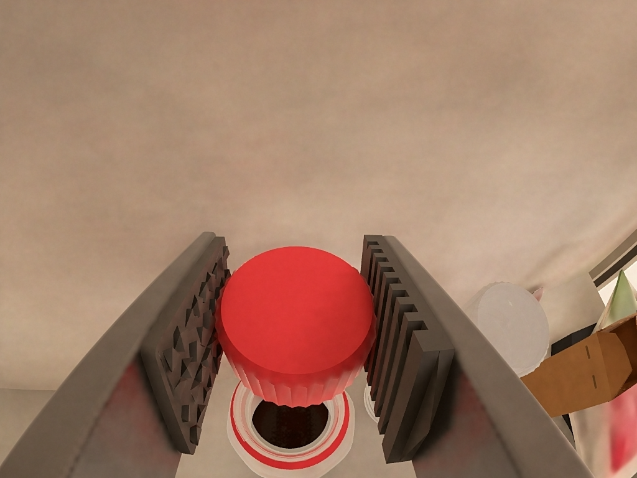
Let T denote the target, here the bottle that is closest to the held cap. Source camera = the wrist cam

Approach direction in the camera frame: [-0.07, 0.57, 0.82]
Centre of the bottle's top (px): (289,407)
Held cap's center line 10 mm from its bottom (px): (296,319)
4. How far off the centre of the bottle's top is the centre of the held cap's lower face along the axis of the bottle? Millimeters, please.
Can't tell exactly when looking along the axis: roughly 0 to 11 mm. A look from the side would help.
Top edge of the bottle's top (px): (290,355)
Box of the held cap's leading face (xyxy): [228, 286, 365, 409]
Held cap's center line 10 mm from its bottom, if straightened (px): (297,327)
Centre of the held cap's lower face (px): (296,342)
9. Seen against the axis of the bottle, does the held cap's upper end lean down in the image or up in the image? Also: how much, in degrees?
9° up
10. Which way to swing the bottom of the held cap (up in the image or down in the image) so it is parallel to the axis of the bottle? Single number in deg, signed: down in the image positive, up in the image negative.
-9
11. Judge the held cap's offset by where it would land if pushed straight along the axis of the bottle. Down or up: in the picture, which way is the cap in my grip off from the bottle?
up
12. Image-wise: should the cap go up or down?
Down
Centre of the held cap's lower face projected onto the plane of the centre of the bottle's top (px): (296,350)
